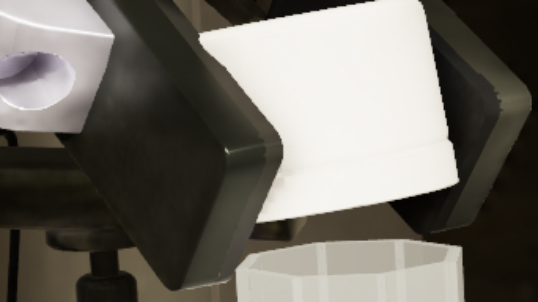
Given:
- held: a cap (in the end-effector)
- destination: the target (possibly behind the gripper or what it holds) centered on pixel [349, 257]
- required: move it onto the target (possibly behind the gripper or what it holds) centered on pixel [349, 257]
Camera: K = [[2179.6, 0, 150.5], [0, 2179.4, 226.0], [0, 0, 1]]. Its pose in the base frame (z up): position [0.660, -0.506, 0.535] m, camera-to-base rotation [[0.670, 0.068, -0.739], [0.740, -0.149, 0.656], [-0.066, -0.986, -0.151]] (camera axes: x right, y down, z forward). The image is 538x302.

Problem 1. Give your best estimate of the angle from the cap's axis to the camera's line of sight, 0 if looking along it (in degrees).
87
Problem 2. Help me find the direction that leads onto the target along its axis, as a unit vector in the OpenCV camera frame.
[0.07, 0.99, 0.15]
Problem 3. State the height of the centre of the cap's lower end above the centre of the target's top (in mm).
5.6
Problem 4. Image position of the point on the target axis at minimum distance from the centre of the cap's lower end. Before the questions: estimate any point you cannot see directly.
(346, 208)
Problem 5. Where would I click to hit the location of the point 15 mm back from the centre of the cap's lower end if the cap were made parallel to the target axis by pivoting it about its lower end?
(313, 75)
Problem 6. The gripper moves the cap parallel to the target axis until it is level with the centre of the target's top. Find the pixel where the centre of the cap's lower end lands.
(323, 255)
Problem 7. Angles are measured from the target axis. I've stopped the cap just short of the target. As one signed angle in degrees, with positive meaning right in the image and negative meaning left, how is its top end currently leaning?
-7°
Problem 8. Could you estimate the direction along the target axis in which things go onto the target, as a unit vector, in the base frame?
[0.00, 0.00, -1.00]
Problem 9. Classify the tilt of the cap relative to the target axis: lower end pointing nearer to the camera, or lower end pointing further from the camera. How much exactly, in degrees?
6 degrees nearer
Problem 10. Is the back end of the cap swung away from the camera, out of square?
Yes
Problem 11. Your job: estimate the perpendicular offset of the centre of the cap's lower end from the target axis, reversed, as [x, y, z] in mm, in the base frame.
[3.4, 0.6, 0.0]
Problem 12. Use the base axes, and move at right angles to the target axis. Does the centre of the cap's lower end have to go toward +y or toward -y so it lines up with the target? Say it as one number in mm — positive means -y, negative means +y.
-0.6
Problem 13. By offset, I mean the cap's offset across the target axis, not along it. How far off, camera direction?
1.9 mm too far from the camera.
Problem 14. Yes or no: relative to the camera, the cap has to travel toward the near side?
Yes
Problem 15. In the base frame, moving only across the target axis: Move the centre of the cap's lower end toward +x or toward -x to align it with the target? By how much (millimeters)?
3.4 mm +x
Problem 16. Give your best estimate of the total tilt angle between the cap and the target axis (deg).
9
